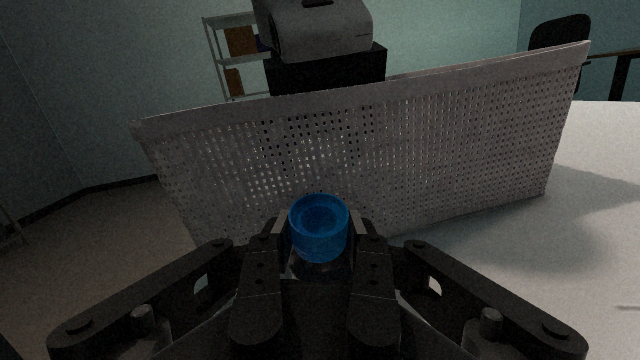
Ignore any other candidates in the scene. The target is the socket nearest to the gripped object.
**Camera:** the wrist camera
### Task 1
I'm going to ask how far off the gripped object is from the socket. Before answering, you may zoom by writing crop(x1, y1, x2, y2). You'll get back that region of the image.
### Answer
crop(260, 140, 410, 290)
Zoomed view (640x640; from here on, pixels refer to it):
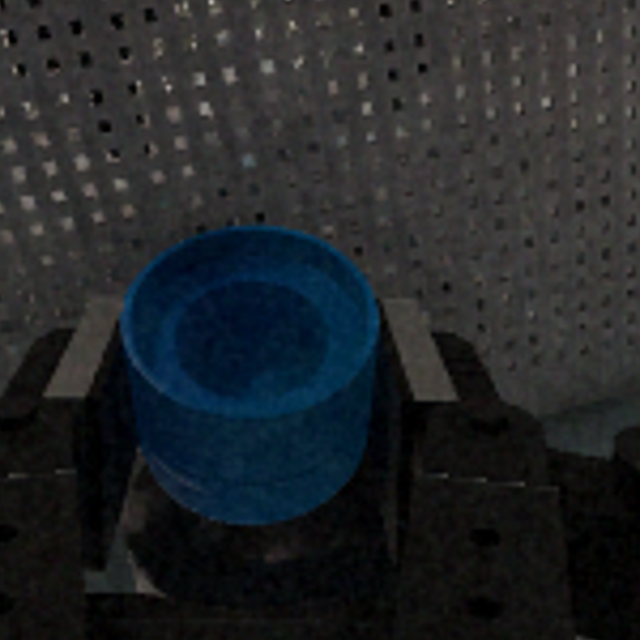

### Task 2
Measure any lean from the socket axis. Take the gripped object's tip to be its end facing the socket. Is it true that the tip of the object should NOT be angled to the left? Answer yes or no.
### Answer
yes

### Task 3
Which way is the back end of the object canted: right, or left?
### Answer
It's canted right.

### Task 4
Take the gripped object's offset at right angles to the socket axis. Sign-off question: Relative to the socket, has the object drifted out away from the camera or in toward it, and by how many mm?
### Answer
In toward the camera, 3.6 mm

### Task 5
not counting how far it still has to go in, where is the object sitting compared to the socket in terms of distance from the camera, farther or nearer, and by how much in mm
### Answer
nearer, 3.6 mm

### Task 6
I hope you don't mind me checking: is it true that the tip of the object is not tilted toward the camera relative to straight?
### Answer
Yes

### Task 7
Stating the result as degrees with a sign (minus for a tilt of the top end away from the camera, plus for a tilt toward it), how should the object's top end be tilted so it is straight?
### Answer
-19°

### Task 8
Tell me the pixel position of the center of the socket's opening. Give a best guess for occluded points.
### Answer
(304, 480)

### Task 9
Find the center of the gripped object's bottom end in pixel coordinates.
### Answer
(254, 428)

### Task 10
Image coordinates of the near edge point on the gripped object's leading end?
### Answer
(267, 530)

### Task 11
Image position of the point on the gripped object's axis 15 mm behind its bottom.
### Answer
(252, 359)

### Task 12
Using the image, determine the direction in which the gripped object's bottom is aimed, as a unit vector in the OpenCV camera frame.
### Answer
[0.02, 0.77, 0.63]

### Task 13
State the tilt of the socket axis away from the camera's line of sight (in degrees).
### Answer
53

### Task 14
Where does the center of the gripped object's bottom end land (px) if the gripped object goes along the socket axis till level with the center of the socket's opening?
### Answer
(269, 502)

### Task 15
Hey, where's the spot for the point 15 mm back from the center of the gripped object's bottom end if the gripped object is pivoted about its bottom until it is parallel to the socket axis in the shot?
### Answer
(237, 338)

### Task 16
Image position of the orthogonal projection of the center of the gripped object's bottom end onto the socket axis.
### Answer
(291, 406)
